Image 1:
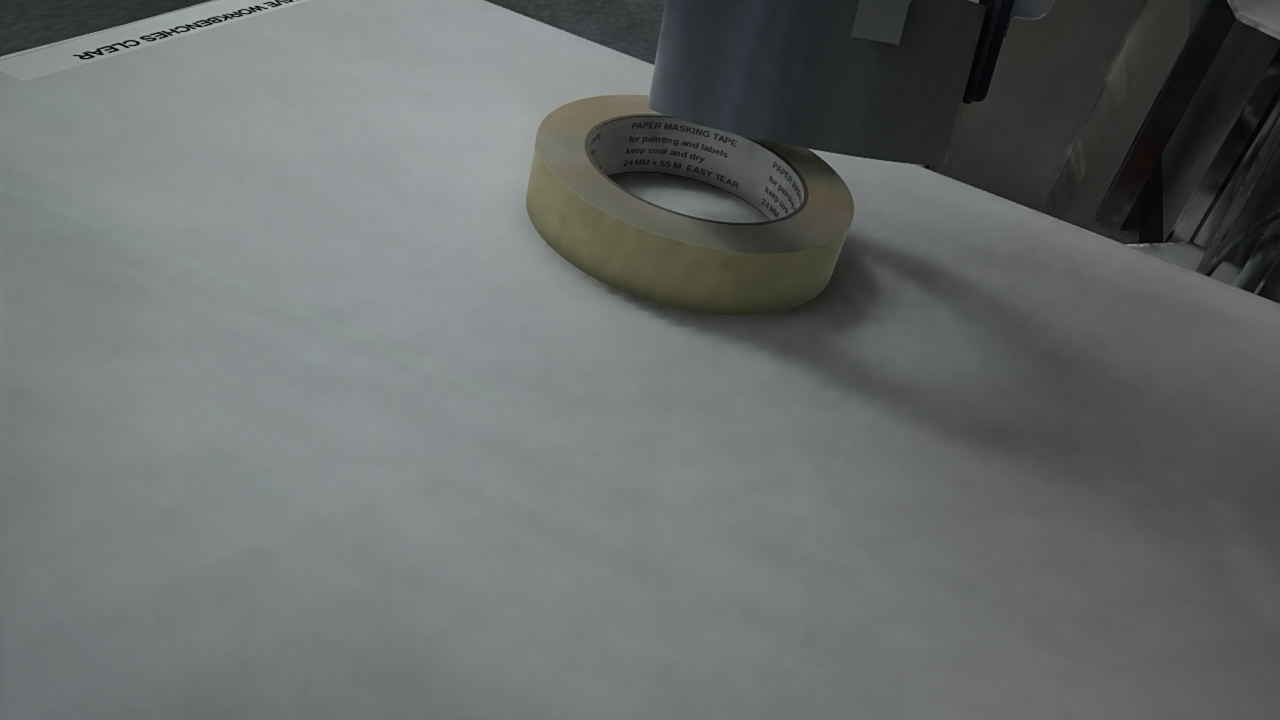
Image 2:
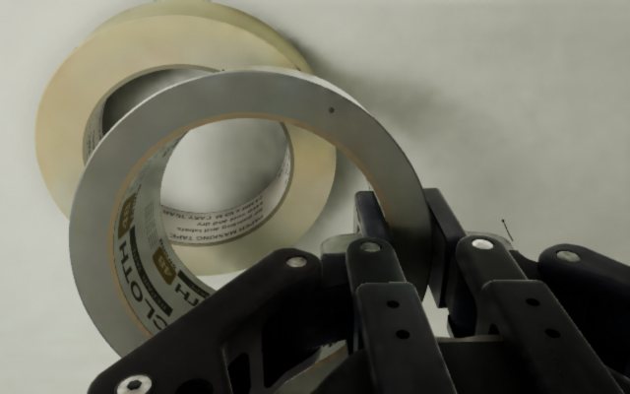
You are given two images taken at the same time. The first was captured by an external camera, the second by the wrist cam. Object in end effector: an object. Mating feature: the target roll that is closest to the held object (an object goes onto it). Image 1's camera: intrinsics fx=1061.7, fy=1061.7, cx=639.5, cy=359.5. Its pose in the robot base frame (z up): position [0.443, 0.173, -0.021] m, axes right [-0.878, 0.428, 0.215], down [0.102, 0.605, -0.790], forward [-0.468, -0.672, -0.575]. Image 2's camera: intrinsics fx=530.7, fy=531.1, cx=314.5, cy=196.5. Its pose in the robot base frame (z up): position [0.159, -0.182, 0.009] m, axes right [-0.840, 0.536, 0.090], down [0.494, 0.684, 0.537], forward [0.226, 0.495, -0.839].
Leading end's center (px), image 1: (795, 132)
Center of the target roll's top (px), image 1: (697, 165)
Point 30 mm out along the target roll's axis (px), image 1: (719, 86)
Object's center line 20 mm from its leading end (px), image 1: (808, 72)
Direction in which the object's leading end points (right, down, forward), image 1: [-0.17, 0.94, 0.31]
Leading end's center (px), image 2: (265, 207)
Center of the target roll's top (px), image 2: (191, 165)
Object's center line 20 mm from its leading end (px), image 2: (260, 224)
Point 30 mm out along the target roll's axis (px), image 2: (182, 207)
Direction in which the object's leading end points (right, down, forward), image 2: [-0.02, -0.26, 0.96]
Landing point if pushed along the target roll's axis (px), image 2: (264, 175)
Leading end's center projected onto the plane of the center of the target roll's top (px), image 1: (775, 192)

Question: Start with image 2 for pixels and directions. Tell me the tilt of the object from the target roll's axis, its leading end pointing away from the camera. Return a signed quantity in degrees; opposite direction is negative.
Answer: 16.5

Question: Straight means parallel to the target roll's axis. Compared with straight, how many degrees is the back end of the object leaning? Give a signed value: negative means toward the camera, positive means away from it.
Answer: -16.5°

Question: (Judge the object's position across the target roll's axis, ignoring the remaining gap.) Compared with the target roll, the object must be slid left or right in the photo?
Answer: Left

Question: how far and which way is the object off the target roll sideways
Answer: 29 mm right

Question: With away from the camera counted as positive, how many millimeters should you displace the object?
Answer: -1 mm

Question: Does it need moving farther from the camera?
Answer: No.

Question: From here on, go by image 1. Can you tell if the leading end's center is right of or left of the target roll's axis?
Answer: Right

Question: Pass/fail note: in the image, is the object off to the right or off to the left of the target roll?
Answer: Off to the right
